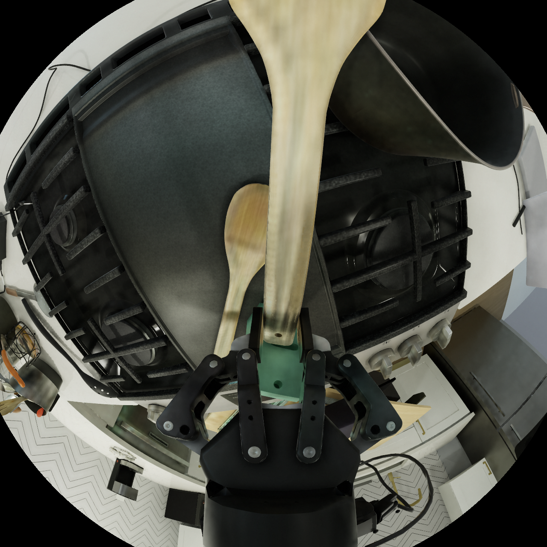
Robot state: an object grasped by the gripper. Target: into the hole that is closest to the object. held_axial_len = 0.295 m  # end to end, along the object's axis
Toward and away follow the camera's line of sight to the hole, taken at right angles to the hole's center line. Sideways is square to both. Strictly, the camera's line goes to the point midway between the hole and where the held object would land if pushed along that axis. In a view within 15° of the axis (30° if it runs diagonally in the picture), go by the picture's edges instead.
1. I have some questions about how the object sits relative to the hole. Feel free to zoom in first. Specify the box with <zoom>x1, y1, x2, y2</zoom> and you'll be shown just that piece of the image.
<zoom>240, 260, 350, 370</zoom>
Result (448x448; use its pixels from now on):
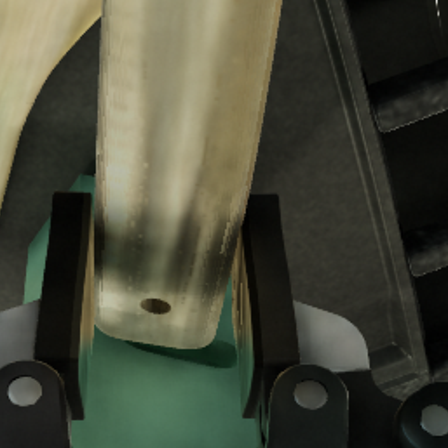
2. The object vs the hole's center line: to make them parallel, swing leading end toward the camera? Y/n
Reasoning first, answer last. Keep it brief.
Leading end at (153,332)
50 mm back along its center line: (165,215)
If it were straight, that would be at (216,204)
The difference has a component of 29.2 px toward the camera
At about 4.44 px/mm, that's 29.2 / 4.44 = 6.6 mm
Its tail end leans asin(6.6 / 50) = 8° that way, so its leading end points away from the camera
=> Yes
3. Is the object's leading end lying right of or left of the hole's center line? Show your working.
Leading end at (153,332), hole at (181,345)
Gap along the axis ≈ 3.9 mm
Pushed straight in, it lands at (149,340)
Its miss has a component of 30.2 px left
Scale that way ≈ 4.4 px/mm
Offset = 30.2 / 4.4 = 6.9 mm
=> Left
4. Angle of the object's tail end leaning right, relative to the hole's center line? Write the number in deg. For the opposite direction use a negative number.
-8
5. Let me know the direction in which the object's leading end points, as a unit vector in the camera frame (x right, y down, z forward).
[-0.02, 0.68, 0.73]
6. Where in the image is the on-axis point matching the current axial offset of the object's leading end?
(185,338)
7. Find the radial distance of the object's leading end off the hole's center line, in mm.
7.4 mm
